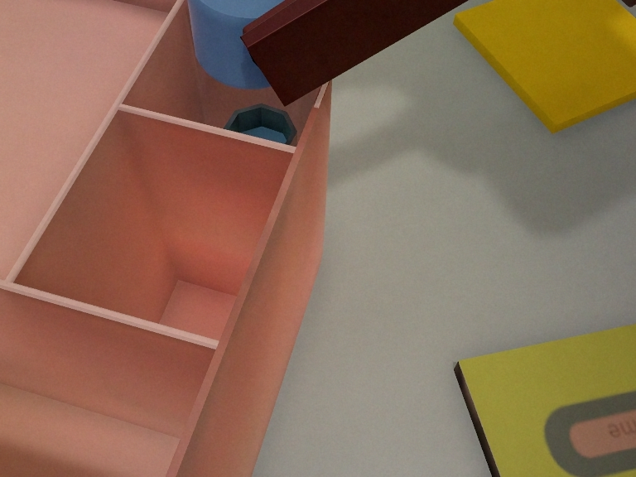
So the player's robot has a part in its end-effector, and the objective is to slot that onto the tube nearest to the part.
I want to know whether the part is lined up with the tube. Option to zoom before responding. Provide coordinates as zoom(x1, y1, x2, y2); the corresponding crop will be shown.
zoom(150, 0, 400, 250)
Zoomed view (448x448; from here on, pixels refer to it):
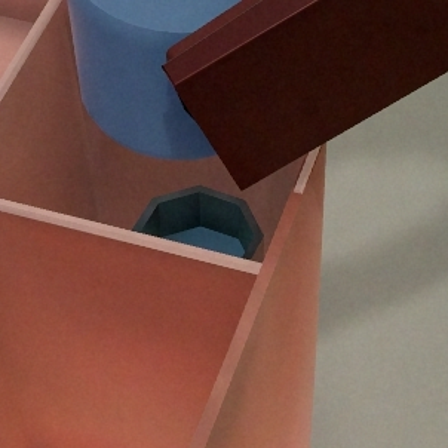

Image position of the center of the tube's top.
(197, 233)

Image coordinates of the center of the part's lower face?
(177, 98)

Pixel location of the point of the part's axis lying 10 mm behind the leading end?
(178, 38)

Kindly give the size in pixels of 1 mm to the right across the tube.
6.4

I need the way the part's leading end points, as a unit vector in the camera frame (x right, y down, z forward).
[-0.09, 0.56, 0.82]

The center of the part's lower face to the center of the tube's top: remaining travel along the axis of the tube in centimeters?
2.88 cm

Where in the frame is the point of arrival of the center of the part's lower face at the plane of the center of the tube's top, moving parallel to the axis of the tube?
(186, 238)

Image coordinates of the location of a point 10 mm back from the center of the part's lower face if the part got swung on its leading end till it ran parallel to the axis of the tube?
(173, 40)

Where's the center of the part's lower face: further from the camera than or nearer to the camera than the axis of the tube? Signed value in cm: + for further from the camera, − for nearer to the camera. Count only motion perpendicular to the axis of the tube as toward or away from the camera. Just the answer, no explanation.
-0.08

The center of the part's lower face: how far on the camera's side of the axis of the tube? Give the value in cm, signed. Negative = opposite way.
0.08

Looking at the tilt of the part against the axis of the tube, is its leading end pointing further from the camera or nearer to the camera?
Nearer

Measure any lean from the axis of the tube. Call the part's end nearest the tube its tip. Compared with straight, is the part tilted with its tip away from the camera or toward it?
It's tilted with its tip toward the camera.

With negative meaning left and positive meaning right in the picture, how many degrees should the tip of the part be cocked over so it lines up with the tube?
3°

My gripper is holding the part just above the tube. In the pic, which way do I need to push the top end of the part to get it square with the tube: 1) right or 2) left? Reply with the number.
2
